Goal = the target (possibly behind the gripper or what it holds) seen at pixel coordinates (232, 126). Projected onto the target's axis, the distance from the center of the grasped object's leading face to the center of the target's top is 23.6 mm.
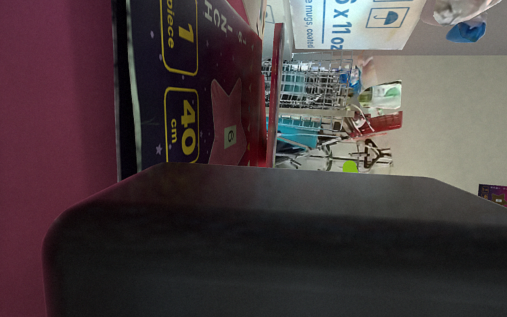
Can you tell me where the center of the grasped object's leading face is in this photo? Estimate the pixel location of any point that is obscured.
(268, 130)
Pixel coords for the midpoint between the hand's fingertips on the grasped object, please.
(267, 210)
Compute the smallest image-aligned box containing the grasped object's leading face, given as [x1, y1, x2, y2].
[259, 22, 279, 316]
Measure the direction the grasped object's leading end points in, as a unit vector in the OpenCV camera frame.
[-1.00, -0.06, 0.04]
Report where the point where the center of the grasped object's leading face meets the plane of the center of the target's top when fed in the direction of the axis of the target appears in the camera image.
(243, 129)
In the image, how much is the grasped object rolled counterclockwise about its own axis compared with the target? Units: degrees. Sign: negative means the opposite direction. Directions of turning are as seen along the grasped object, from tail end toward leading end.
14
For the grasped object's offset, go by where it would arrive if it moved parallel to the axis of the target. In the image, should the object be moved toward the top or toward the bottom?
Top
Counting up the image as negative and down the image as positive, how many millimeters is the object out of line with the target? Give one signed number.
+1.7 mm
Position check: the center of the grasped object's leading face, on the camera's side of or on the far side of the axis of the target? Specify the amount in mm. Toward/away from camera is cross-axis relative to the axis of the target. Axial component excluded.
Hard to tell from this view: somewhere between 27.0 mm to the far side and 39.0 mm to the far side. A closer look or another angle would help.
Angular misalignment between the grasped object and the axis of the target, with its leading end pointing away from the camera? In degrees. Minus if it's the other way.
-10
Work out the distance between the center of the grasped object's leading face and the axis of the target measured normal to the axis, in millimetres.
34.2
